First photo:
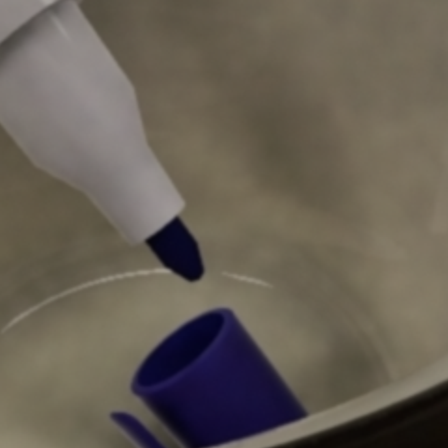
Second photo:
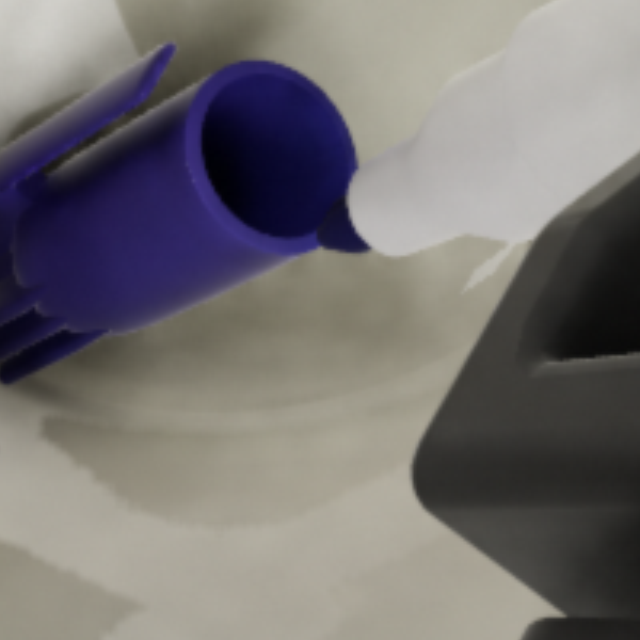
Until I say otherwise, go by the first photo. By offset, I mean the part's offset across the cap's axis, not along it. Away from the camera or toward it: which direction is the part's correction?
Away from the camera.
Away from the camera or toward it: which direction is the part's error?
Toward the camera.
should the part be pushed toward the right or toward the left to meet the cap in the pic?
toward the left
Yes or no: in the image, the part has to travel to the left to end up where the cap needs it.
Yes
